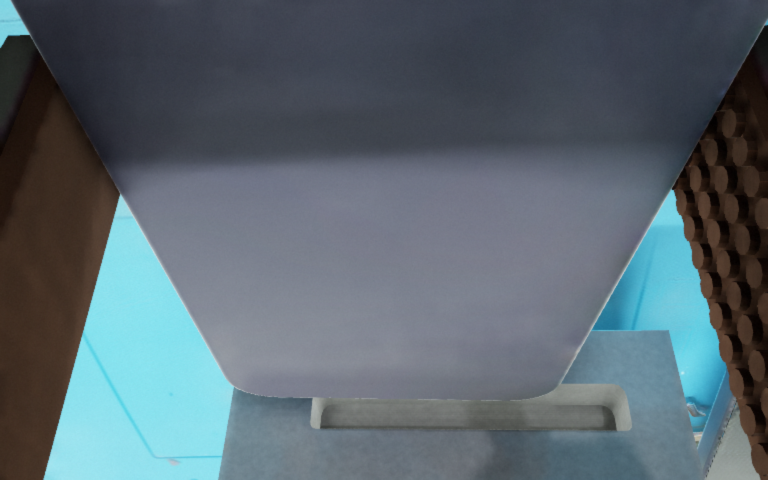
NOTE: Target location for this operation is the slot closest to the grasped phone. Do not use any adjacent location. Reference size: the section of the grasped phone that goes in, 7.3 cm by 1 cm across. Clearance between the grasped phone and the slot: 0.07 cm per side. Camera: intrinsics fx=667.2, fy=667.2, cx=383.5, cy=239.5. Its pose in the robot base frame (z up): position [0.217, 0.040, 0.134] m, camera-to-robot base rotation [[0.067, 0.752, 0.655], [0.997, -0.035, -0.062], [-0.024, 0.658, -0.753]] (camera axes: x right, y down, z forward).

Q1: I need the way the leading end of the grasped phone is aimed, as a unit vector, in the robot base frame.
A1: [0.96, -0.06, -0.27]
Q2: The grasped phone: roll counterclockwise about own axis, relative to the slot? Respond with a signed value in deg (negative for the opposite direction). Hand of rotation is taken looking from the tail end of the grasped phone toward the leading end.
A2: 0.5
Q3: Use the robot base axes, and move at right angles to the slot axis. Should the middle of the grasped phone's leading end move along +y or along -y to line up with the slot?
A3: +y
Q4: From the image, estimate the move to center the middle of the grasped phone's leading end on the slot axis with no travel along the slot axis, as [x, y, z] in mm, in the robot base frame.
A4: [0.9, 17.3, 3.8]
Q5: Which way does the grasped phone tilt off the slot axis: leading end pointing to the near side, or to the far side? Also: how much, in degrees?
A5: Far side, 2.1°
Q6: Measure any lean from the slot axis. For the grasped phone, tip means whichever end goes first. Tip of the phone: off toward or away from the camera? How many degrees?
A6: Away, 2.1°
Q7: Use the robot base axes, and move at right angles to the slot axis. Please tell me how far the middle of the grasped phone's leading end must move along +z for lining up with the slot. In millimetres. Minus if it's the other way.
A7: 3.8
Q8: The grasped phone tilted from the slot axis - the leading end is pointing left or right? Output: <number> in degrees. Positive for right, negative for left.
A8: -3.2
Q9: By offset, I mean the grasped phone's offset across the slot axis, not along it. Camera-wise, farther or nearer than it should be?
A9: Farther
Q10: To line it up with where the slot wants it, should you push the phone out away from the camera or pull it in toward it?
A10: Pull in
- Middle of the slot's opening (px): (467, 406)
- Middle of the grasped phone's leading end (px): (392, 380)
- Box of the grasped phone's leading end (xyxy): [258, 360, 527, 402]
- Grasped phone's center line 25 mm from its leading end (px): (392, 335)
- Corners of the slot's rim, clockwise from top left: (314, 383), (624, 383), (633, 430), (309, 428)
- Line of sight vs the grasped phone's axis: 21.2°
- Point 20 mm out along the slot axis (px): (470, 370)
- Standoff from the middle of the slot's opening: 6.6 mm
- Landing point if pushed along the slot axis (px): (394, 391)
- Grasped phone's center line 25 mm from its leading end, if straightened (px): (385, 331)
